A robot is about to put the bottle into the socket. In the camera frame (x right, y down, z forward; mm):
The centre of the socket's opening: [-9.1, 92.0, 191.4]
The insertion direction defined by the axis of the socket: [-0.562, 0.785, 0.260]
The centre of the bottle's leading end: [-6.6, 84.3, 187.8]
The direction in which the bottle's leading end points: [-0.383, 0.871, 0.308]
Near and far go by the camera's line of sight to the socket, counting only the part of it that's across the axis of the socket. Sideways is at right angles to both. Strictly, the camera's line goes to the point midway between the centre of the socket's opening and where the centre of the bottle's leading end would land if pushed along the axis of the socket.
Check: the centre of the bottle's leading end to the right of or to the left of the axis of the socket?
left
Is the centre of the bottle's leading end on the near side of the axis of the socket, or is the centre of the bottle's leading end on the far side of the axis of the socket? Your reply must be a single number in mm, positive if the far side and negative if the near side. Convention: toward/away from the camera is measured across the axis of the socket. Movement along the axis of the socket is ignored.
-2.1
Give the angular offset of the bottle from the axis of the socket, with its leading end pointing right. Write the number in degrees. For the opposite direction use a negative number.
10
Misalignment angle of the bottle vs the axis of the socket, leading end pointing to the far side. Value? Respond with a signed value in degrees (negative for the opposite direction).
6
